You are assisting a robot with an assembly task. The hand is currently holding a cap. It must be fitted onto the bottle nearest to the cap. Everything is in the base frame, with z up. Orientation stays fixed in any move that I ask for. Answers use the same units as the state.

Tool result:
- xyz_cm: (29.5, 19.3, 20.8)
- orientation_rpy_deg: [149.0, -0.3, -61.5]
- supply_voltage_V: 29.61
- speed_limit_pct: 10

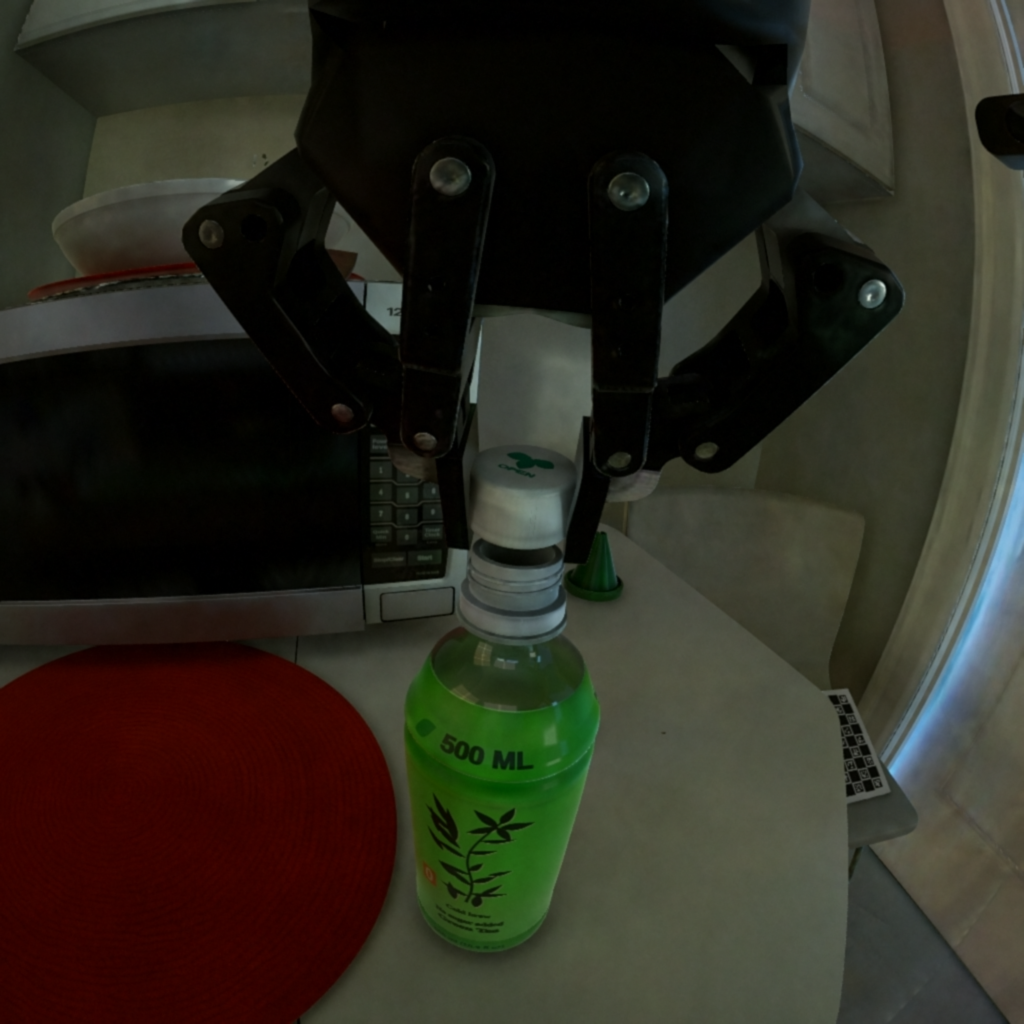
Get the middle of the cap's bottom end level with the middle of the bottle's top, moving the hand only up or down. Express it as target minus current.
(0.0, 0.0, -0.7)
